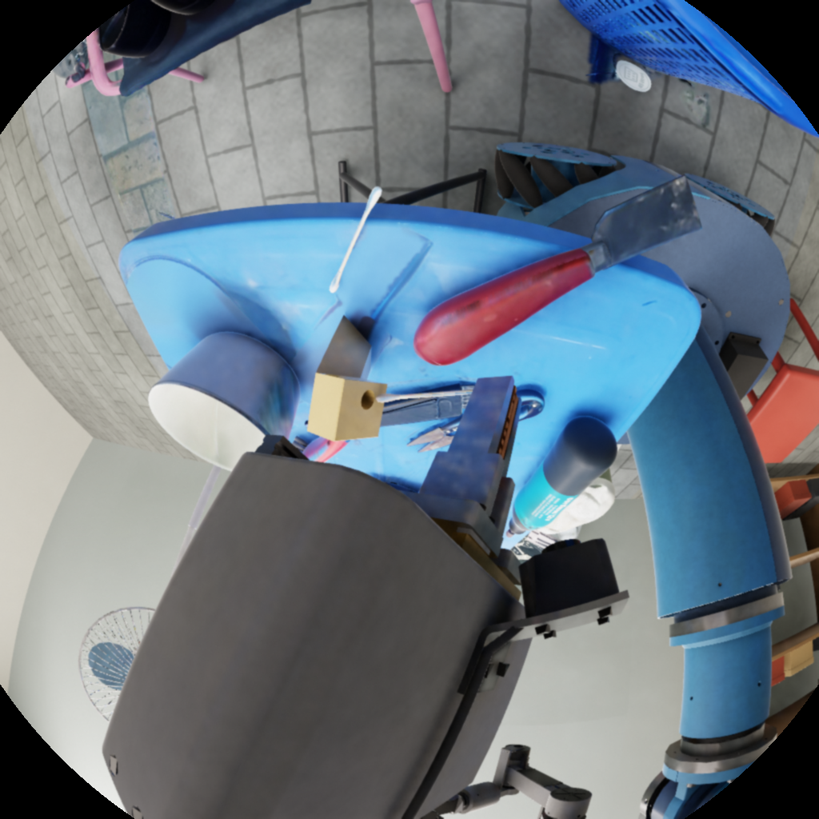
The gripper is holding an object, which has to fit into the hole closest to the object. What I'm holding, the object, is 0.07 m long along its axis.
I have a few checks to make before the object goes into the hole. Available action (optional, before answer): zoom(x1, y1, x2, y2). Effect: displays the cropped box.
zoom(340, 360, 440, 460)
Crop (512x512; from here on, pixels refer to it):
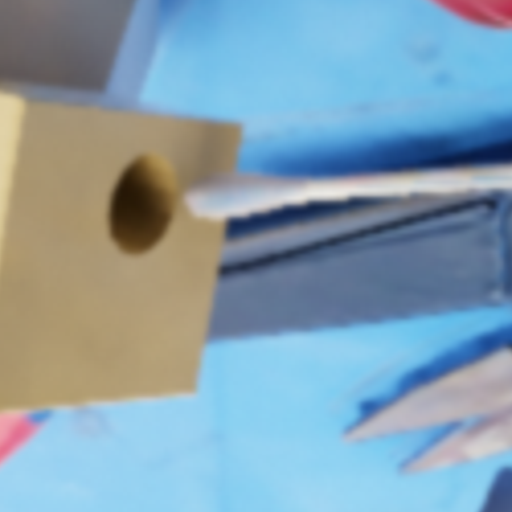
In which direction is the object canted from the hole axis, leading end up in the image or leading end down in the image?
down
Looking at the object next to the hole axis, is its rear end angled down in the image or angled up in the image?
up
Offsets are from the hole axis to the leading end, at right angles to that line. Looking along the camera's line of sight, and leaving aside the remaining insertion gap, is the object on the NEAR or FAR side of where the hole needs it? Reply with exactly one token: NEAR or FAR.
FAR
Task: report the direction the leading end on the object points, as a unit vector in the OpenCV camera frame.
[-0.84, 0.04, 0.55]
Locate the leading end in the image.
(190, 198)
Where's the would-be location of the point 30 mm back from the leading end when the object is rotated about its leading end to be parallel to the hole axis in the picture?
(441, 261)
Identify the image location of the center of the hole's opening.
(143, 204)
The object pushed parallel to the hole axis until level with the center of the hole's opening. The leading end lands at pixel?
(188, 197)
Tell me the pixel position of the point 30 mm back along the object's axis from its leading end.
(443, 178)
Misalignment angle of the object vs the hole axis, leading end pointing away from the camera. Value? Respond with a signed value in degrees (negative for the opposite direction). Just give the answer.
4
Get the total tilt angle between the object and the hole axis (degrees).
15°
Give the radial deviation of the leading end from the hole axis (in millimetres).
7.1 mm
